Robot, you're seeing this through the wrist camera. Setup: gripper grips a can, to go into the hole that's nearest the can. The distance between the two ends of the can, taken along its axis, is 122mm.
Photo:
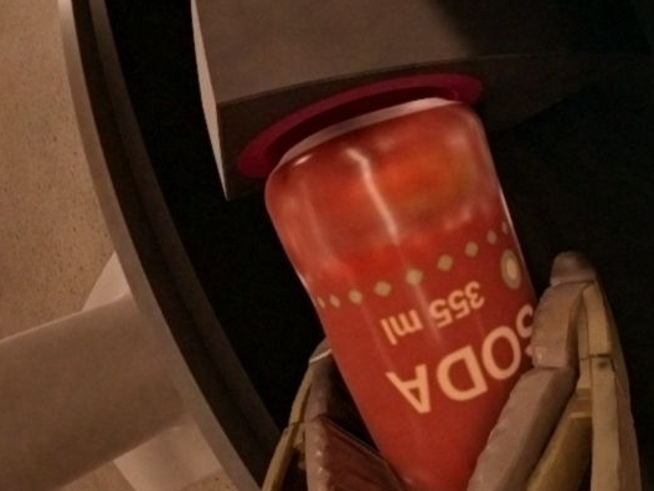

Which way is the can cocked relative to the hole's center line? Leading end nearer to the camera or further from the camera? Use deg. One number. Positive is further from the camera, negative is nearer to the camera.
-4
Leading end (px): (361, 131)
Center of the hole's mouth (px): (361, 131)
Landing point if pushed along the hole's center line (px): (357, 117)
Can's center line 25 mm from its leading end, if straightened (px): (388, 211)

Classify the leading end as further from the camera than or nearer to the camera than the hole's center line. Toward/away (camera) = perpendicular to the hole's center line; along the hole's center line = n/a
Nearer

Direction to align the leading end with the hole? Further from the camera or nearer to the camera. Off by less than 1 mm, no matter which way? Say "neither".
Further
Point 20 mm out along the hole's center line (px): (379, 187)

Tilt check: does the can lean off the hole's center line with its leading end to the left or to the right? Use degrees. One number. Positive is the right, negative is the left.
-3

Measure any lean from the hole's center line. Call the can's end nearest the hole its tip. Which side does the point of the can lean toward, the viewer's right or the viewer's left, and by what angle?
The viewer's left, 3°
